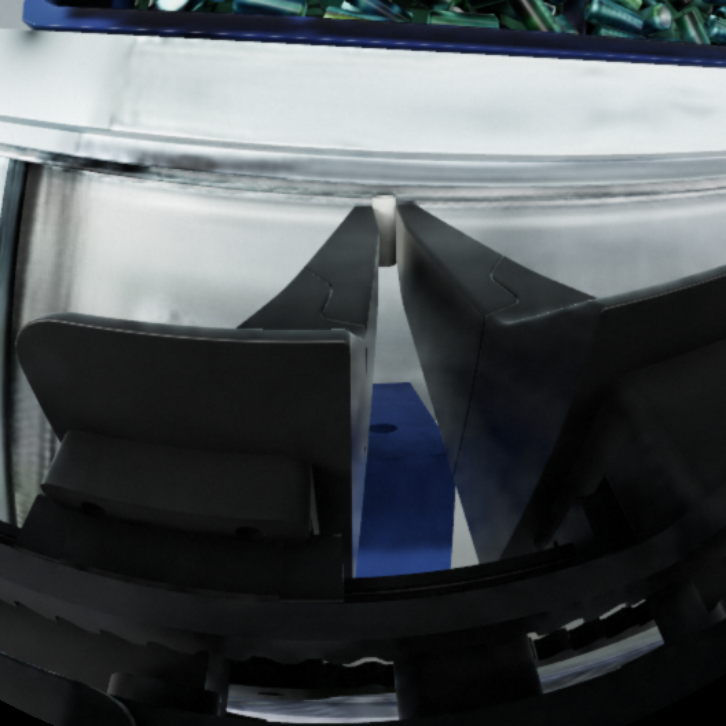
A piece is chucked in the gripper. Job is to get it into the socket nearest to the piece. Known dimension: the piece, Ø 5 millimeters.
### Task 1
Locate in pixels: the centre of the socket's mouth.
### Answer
[382, 428]

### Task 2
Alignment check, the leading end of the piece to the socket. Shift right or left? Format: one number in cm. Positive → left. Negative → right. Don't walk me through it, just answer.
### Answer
0.1

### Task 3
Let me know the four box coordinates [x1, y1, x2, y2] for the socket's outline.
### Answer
[367, 423, 397, 433]

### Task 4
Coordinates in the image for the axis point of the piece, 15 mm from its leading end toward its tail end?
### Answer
[383, 197]

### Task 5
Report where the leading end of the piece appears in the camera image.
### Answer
[385, 264]

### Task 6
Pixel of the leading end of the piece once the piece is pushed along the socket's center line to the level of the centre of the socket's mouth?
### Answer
[385, 435]

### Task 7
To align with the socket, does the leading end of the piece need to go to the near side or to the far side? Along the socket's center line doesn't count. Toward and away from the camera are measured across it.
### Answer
far side

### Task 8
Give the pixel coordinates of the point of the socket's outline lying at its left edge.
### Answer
[367, 428]

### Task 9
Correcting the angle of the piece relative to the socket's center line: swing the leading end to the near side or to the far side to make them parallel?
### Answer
near side

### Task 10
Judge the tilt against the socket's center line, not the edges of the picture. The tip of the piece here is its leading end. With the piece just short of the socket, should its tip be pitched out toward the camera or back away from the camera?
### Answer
Out toward the camera
